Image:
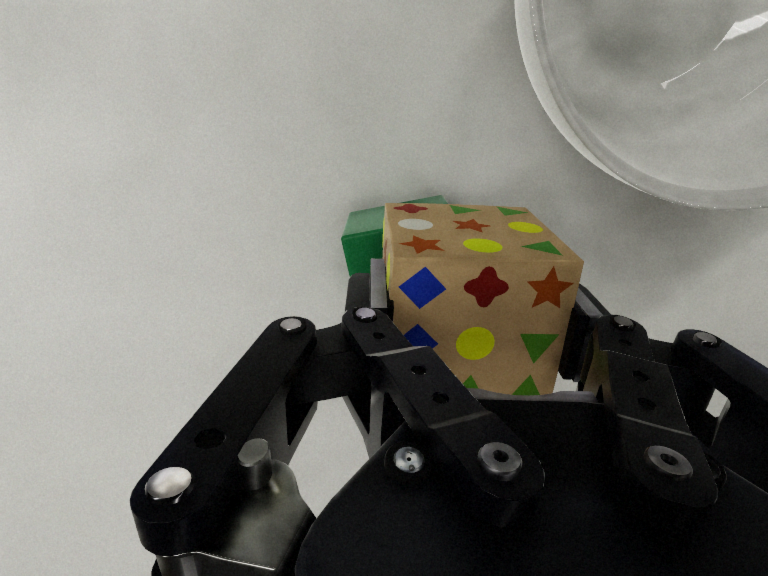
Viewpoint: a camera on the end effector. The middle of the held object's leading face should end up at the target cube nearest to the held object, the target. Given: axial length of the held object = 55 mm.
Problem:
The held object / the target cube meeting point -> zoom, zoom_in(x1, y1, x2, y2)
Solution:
zoom_in(260, 70, 640, 450)
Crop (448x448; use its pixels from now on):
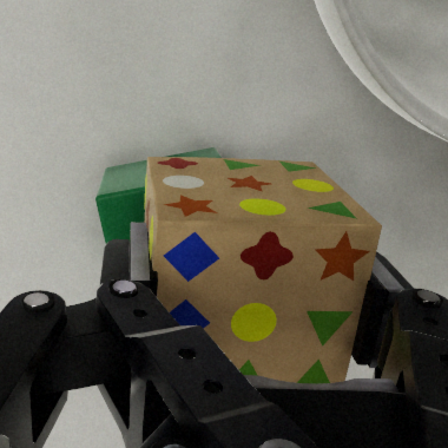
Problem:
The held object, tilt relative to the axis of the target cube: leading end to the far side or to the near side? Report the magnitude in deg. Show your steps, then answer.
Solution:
Leading end at x=222, y=233
50 mm back along its center line: x=251, y=311
If it were straight, that would be at x=248, y=296
The difference has a component of 15.9 px to the far side
At about 3.49 px/mm, that's 15.9 / 3.49 = 4.6 mm
Its rear end leans asin(4.6 / 50) = 5° that way, so its leading end points to the near side
Answer: Near side, 5°
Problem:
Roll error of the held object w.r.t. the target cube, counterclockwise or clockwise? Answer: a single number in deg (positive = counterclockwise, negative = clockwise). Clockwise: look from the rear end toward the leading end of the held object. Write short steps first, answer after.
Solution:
Across its leading end, its midline runs from x=143, y=231 to x=300, y=236
Matched to the target cube, that would run from x=145, y=247 to x=301, y=219
So it's rolled about 13° clockwise
Answer: -13
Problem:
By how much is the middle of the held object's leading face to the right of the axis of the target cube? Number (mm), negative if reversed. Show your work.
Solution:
Leading end at x=222, y=233, target cube at x=174, y=249
Gap along the axis ≈ 9.9 mm
Pushed straight on, it lands at x=219, y=224
Its miss has a component of 48.8 px right
Scale that way ≈ 2.8 px/mm
Offset = 48.8 / 2.8 = 17.4 mm
Answer: +17.4
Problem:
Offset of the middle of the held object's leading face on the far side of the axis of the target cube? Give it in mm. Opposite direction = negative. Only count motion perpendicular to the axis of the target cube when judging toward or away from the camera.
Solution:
-4.6
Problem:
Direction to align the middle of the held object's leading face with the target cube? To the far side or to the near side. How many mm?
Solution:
Far side, 4.6 mm
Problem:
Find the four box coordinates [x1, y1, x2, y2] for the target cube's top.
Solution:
[93, 170, 250, 319]
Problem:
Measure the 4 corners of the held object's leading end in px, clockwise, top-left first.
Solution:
x=147, y=154, x=314, y=160, x=288, y=303, x=140, y=299
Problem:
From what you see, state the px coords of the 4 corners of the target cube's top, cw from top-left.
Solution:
x=93, y=196, x=233, y=170, x=250, y=297, x=122, y=319
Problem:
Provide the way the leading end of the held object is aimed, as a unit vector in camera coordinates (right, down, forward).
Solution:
[-0.02, -0.44, 0.90]
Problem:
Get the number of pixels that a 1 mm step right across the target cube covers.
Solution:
2.8
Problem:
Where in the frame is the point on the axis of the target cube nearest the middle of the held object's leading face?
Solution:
x=176, y=258
